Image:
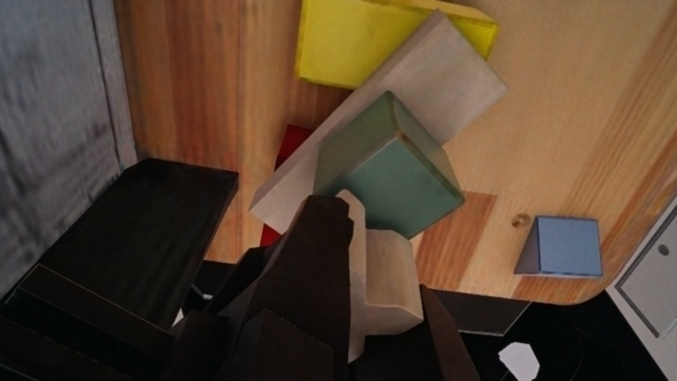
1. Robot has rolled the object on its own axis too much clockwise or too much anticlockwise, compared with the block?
anticlockwise
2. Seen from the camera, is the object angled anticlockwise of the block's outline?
Yes
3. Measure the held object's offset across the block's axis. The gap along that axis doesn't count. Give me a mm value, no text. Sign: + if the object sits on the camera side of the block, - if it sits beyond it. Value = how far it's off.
-7
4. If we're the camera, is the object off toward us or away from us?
away from us
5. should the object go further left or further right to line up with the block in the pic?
further right
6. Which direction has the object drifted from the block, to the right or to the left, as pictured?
It has drifted to the left.
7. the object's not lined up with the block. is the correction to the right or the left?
to the right
